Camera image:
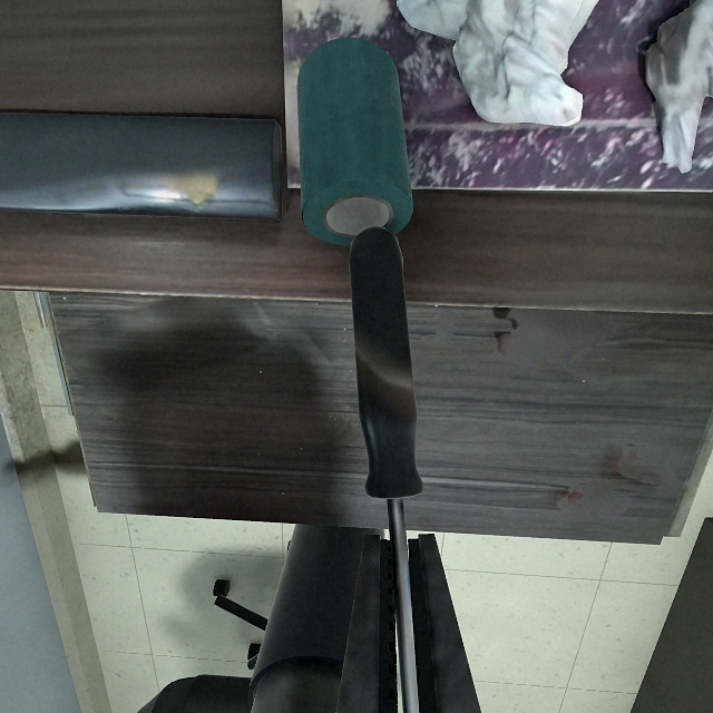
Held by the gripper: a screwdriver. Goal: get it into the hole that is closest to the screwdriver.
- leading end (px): [373, 230]
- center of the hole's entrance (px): [357, 217]
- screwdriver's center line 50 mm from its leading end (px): [384, 371]
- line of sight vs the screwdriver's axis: 60°
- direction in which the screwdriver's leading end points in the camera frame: [-0.07, -0.98, 0.19]
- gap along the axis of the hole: 0.1 mm
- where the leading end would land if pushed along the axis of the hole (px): [373, 230]
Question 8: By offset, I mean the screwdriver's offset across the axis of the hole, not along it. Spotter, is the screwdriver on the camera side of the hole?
No
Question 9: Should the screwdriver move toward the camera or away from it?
toward
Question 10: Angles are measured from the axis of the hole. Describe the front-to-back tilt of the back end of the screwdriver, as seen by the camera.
Leaning away from the camera
